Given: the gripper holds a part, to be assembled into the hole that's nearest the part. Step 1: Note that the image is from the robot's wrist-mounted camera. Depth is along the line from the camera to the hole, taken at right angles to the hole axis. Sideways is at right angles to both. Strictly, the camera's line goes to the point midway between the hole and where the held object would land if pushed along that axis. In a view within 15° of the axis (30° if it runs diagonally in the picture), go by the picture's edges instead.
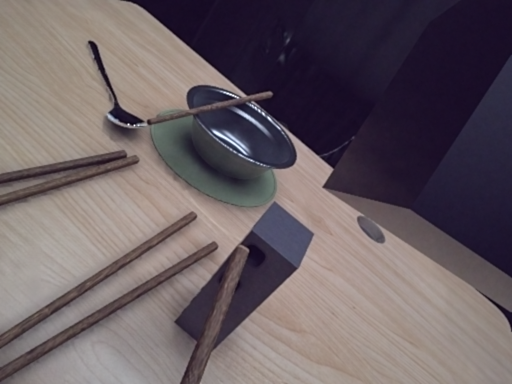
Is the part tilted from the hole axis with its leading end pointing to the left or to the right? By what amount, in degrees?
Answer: left, 11 degrees
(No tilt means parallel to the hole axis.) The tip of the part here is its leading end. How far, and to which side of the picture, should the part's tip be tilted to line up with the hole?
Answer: 11° to the right
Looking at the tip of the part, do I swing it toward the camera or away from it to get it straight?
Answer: Away
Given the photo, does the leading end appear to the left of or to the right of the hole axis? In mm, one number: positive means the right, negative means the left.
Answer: -6.9
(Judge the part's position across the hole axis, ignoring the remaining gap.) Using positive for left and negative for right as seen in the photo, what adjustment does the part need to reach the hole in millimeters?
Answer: -6.9 mm
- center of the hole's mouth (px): [253, 255]
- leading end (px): [241, 249]
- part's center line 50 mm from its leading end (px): [209, 332]
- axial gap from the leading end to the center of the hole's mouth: 5.8 mm
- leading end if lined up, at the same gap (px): [249, 261]
